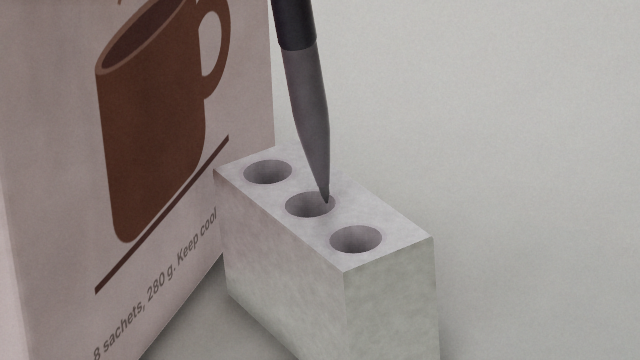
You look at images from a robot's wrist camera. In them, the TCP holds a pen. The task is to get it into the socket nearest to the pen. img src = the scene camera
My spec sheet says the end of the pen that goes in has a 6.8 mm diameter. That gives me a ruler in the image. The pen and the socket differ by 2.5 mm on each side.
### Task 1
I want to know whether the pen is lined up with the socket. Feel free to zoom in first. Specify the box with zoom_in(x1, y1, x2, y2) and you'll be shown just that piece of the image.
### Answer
zoom_in(220, 70, 410, 260)
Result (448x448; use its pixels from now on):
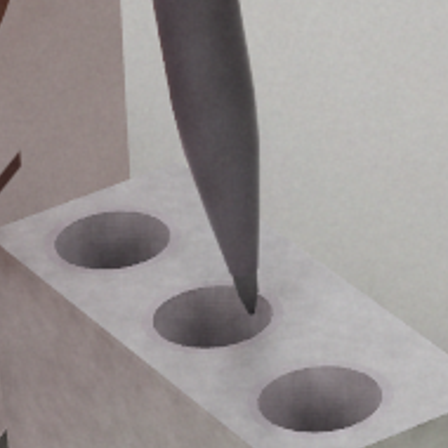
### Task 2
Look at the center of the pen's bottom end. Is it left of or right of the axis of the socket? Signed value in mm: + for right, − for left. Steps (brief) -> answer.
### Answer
Lower end at (251, 313), socket at (212, 316)
Gap along the axis ≈ 0.0 mm
Pushed straight in, it lands at (251, 313)
Its miss has a component of 39.0 px right
Scale that way ≈ 10.15 px/mm
Offset = 39.0 / 10.15 = 3.8 mm
Final answer: 3.8
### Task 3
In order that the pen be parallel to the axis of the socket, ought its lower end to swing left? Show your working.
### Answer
Lower end at (251, 313)
30 mm back along its center line: (204, 40)
If it were straight, that would be at (227, 42)
The difference has a component of 22.5 px left
At about 10.52 px/mm, that's 22.5 / 10.52 = 2.1 mm
Its upper end leans asin(2.1 / 30) = 4° that way, so its lower end points right
Final answer: Yes
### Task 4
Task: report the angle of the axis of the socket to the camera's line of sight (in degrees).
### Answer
59°
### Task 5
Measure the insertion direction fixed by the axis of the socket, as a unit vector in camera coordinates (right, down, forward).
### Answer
[0.08, 0.86, 0.50]
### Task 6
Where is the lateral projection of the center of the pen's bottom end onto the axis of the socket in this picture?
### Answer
(212, 316)
